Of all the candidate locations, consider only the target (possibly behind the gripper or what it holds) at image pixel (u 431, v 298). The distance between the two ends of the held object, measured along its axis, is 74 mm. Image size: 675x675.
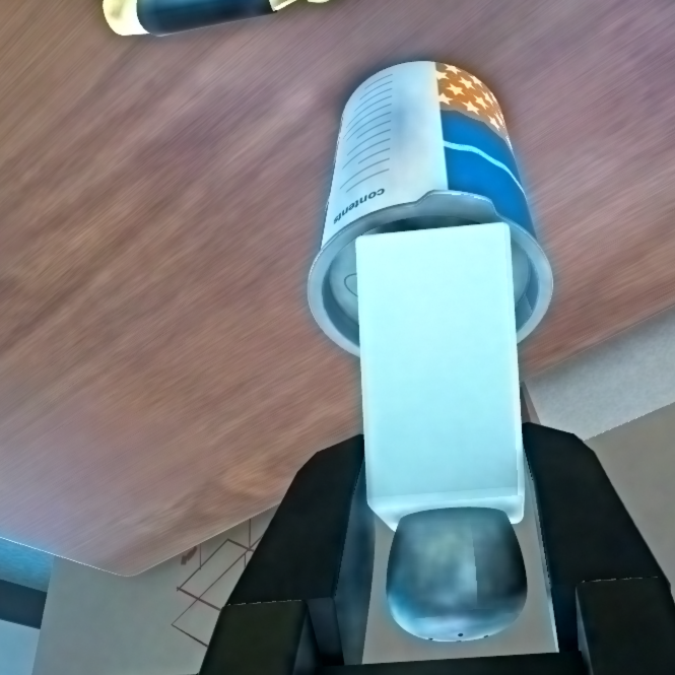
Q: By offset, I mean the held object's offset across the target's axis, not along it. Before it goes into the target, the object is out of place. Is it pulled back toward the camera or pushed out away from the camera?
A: Pulled back
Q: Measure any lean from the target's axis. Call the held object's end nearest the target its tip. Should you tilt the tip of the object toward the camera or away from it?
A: away
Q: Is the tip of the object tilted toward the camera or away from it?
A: toward
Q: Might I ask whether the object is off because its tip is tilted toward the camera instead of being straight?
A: Yes
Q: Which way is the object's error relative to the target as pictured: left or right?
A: Right
